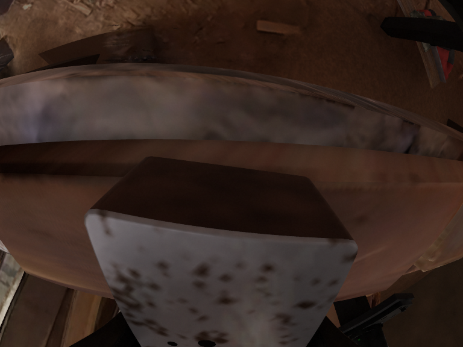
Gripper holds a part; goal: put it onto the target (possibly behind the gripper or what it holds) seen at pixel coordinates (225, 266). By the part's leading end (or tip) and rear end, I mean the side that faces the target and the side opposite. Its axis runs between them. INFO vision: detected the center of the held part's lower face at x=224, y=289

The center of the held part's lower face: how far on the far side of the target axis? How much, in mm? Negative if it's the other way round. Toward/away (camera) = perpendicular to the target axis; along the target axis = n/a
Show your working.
Leading end at x=224, y=289, target at x=225, y=266
Gap along the axis ≈ 17.2 mm
Pushed straight on, it lands at x=223, y=260
Its miss has a component of 5.8 px to the near side
Scale that way ≈ 1.0 px/mm
Offset = 5.8 / 1.0 = 5.8 mm
Answer: -5.8
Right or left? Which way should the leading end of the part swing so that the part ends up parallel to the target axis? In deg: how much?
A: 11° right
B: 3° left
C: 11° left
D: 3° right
B
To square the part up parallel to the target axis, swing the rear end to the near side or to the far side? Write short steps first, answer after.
If it were straight, the part would be seen about 64° from end-on
It's seen about 52° from end-on
Its rear end leans 64 - 52 = 12° to the near side, so its leading end points to the far side
Answer: far side
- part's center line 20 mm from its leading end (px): x=222, y=325
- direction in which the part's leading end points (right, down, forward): [0.01, -0.37, 0.93]
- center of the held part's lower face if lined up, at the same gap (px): x=226, y=294
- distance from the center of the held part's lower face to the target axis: 5.9 mm
